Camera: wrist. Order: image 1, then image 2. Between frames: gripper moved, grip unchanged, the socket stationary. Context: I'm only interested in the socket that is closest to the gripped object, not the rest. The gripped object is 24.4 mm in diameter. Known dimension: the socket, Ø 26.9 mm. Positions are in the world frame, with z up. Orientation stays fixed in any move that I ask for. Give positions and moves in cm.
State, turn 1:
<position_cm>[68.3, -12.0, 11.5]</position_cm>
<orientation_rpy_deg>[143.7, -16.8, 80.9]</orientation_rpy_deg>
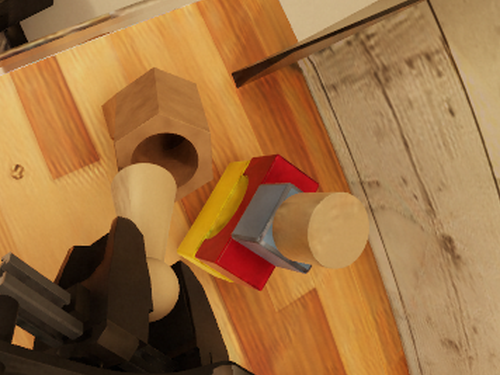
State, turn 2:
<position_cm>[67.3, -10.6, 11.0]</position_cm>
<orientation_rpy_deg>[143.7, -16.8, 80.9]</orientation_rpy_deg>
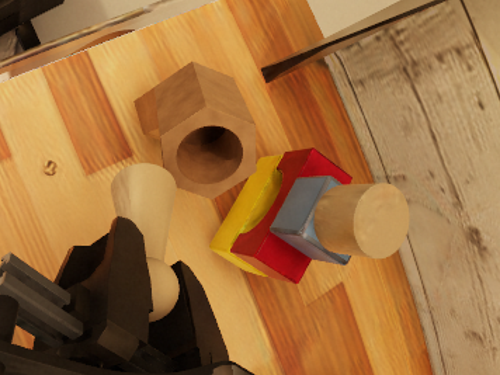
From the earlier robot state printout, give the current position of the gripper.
[67.3, -10.6, 11.0]

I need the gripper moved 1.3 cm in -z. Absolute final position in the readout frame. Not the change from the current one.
[67.3, -10.6, 9.7]
